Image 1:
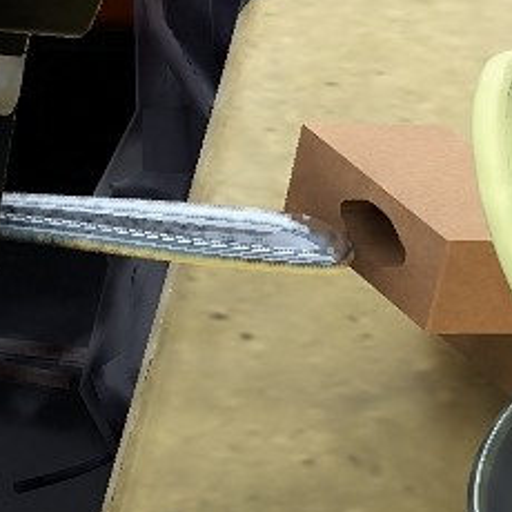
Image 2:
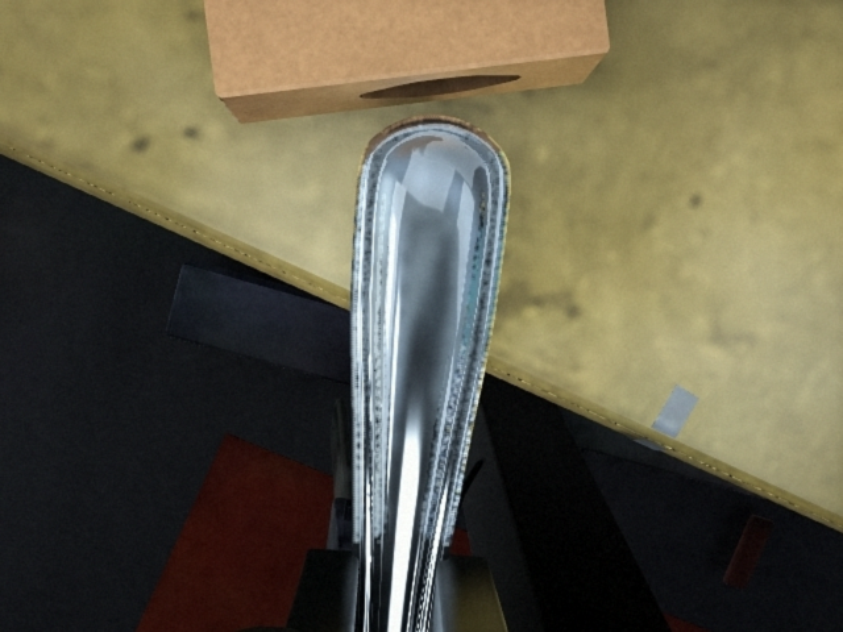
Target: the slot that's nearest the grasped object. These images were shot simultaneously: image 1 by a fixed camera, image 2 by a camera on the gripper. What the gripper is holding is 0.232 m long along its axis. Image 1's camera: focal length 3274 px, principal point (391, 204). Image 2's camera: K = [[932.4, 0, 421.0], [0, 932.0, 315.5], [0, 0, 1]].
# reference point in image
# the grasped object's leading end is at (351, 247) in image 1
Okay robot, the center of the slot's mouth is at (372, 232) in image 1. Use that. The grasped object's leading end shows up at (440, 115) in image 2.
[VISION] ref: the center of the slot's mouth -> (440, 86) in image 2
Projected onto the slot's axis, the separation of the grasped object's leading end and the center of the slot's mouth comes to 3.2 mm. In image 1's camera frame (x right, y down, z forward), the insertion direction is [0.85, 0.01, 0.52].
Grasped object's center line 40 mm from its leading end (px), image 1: (107, 225)
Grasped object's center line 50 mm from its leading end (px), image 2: (405, 481)
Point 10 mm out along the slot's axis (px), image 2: (449, 161)
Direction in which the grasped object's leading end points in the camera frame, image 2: [0.09, -1.00, 0.00]
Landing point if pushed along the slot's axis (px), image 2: (437, 91)
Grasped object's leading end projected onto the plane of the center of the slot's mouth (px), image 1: (368, 247)

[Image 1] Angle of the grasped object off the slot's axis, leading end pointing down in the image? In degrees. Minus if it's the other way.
+4

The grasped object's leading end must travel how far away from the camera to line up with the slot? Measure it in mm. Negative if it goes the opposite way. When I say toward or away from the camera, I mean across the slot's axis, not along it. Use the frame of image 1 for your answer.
-1

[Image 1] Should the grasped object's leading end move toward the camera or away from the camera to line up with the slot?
Toward

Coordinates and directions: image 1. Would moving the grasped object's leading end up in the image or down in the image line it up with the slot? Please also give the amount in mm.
Up, 2 mm

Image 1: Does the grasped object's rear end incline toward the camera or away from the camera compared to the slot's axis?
Away

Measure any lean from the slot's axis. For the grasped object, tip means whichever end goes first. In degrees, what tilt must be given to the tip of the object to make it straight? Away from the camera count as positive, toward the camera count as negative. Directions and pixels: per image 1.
+12°

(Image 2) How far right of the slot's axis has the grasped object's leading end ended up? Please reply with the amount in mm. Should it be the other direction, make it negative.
0
